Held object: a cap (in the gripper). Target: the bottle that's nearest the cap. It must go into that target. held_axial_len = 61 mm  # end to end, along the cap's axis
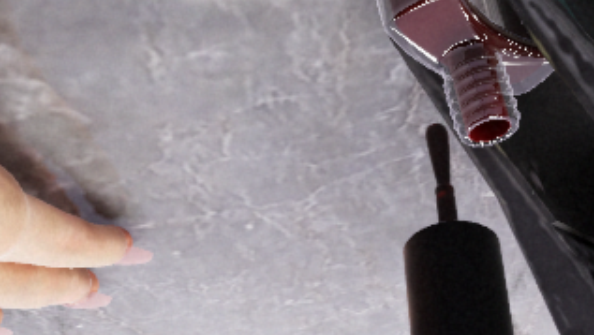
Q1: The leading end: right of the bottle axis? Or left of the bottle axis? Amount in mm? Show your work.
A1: Leading end at (436, 128), bottle at (489, 130)
Gap along the axis ≈ 1.3 mm
Pushed straight in, it lands at (434, 121)
Its miss has a component of 51.6 px left
Scale that way ≈ 5.79 px/mm
Offset = 51.6 / 5.79 = 8.9 mm
Answer: left, 8.9 mm
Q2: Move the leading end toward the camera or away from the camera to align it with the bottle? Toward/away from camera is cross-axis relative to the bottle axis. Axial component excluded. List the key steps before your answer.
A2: Leading end at (436, 128), bottle at (489, 130)
Gap along the axis ≈ 1.3 mm
Pushed straight in, it lands at (434, 121)
Its miss has a component of 21.6 px toward the camera
Scale that way ≈ 2.77 px/mm
Offset = 21.6 / 2.77 = 7.8 mm
Answer: away
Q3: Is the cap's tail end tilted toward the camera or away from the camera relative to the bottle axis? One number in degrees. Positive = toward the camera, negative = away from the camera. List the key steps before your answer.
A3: If it were straight, the cap would be seen about 62° from end-on
It's seen about 48° from end-on
Its tail end leans 62 - 48 = 14° toward the camera, so its leading end points away from the camera
Answer: 14
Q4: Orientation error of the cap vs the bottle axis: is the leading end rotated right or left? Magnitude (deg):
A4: right, 4°
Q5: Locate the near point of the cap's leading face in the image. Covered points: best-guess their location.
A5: (434, 120)
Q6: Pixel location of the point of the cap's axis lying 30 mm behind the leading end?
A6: (453, 276)
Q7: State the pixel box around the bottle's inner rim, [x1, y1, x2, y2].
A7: [469, 119, 510, 141]
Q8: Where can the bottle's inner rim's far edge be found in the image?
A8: (491, 140)
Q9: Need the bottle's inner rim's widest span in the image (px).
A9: 42 px
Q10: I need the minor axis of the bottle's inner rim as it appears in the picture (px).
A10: 19 px
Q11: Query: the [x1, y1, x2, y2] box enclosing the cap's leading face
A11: [424, 120, 447, 136]
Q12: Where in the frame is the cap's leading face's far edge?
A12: (437, 136)
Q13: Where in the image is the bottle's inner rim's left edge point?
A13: (469, 135)
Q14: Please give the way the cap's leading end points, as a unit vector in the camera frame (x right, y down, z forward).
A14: [-0.12, -0.85, 0.52]
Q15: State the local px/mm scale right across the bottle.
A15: 5.7
